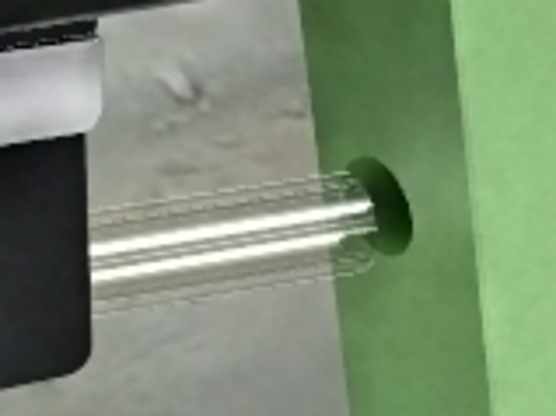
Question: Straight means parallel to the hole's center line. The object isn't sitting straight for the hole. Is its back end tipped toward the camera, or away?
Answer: Away
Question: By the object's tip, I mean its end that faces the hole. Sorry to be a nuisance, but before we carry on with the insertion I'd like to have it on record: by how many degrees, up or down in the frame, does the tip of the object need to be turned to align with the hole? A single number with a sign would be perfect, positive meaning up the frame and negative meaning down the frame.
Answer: +14°
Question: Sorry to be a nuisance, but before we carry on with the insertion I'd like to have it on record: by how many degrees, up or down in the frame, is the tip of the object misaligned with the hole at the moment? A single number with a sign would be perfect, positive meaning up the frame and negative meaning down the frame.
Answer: -14°
